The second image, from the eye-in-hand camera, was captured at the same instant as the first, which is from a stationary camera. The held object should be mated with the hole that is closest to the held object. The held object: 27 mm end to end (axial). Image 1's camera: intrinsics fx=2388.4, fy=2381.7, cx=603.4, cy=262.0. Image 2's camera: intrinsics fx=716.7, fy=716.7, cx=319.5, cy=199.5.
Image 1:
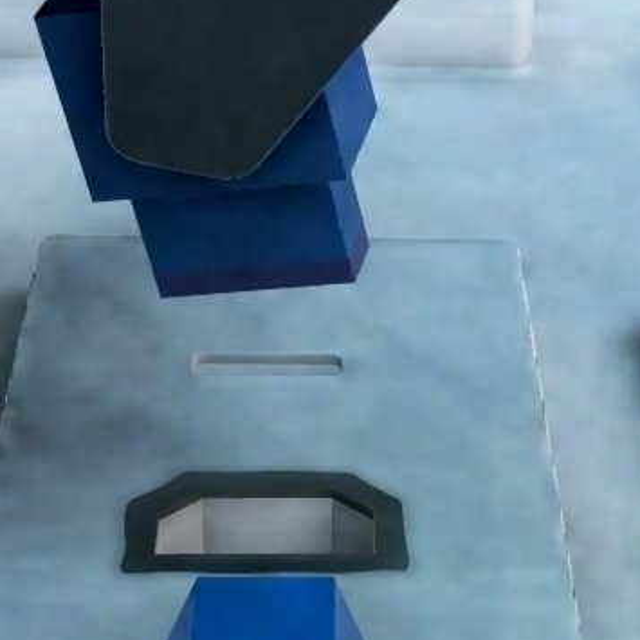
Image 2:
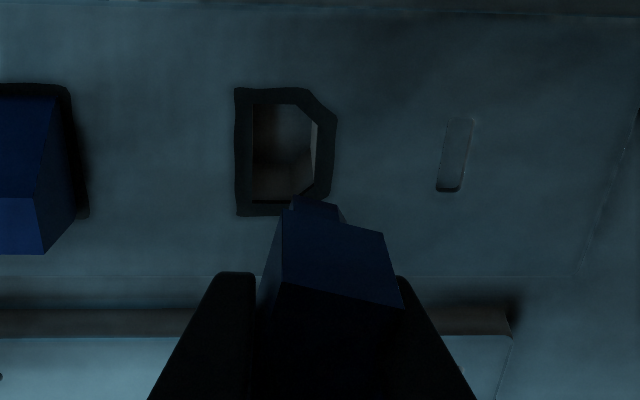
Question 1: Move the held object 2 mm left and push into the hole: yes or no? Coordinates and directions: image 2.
No. Tilt the held object's rear end 14° away from the camera, pivoting on its leading end. Then make that move, and guide it straight in.
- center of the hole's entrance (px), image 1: (267, 520)
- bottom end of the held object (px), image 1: (268, 265)
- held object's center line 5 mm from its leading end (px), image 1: (253, 213)
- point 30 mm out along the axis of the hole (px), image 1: (268, 208)
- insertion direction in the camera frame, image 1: [-0.07, 0.89, 0.46]
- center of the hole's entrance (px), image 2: (284, 156)
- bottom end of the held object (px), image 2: (305, 258)
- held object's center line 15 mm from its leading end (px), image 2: (308, 321)
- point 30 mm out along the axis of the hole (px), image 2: (290, 291)
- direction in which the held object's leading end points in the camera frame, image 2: [-0.05, -0.39, 0.92]
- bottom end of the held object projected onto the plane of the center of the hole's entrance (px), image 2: (297, 157)
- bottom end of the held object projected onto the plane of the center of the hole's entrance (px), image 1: (267, 507)
